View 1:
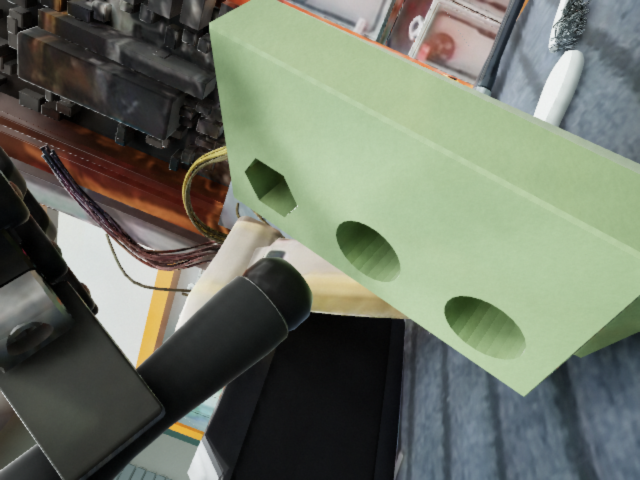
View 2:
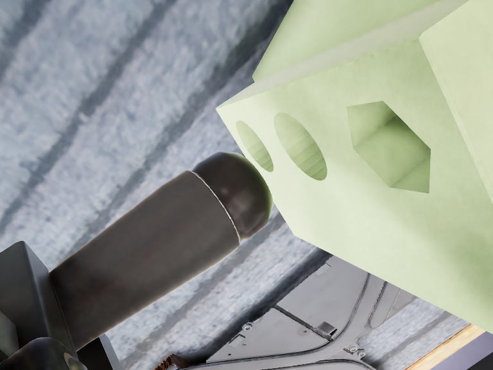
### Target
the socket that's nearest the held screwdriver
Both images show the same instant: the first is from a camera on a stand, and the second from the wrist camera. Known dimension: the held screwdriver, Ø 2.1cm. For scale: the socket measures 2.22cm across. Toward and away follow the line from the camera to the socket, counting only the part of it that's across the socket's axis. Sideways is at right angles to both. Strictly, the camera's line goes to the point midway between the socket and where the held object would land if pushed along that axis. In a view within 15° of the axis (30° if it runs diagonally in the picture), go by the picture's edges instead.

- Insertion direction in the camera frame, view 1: [0.62, -0.61, 0.48]
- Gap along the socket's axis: 17.7 mm
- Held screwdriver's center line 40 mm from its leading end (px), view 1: (179, 375)
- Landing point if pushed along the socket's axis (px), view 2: (313, 137)
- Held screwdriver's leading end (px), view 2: (256, 178)

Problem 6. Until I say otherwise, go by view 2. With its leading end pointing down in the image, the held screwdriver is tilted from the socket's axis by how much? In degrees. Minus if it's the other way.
0.9

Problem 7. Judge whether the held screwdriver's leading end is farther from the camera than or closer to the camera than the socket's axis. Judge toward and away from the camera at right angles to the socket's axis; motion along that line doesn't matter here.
Closer

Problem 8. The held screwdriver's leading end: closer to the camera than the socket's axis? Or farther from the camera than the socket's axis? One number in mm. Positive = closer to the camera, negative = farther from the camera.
11.5
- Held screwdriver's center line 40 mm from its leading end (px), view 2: (105, 282)
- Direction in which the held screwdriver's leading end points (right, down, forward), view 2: [0.78, -0.54, 0.32]
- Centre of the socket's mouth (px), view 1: (367, 252)
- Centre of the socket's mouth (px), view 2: (299, 147)
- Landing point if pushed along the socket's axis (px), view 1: (335, 238)
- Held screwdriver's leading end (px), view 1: (297, 276)

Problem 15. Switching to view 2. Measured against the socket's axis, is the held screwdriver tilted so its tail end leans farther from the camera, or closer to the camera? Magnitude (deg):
Closer, 6.5°
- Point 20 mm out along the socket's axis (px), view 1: (323, 299)

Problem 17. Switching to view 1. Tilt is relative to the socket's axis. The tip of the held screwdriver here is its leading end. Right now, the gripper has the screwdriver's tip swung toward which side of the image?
Right
